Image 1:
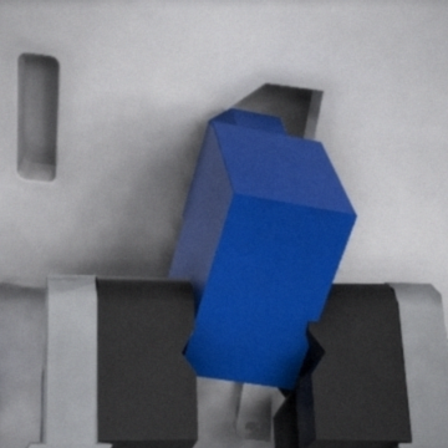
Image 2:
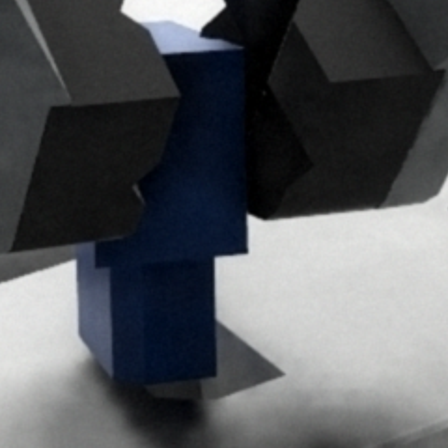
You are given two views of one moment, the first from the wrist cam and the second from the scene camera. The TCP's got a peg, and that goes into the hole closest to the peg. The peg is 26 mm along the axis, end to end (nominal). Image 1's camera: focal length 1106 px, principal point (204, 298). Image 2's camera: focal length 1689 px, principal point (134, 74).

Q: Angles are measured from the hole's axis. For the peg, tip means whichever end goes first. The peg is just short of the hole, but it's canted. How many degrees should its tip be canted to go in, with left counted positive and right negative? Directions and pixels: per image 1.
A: -10°
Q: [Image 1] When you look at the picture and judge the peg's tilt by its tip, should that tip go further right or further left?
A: The tip should go further right.
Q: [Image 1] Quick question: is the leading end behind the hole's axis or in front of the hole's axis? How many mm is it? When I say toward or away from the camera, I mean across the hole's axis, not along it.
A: 1.5 mm behind
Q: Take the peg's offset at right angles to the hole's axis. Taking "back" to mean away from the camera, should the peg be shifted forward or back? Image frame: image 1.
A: forward
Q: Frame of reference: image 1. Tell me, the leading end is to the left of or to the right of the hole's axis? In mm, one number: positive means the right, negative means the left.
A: -4.3
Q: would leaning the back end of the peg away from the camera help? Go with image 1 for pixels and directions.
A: yes
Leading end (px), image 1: (228, 175)
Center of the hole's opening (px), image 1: (266, 157)
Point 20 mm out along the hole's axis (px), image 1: (262, 256)
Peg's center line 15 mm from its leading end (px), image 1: (247, 239)
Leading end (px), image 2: (142, 352)
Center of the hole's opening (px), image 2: (181, 350)
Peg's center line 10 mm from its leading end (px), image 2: (138, 234)
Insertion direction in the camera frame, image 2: [0.15, 0.94, 0.30]
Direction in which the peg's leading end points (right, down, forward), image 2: [0.03, 0.99, 0.14]
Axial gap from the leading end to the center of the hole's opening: 2.1 mm
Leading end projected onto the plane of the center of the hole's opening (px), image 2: (145, 374)
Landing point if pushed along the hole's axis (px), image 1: (228, 165)
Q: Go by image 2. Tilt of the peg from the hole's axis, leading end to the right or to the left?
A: Left
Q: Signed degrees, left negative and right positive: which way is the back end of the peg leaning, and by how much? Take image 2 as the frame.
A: +7°
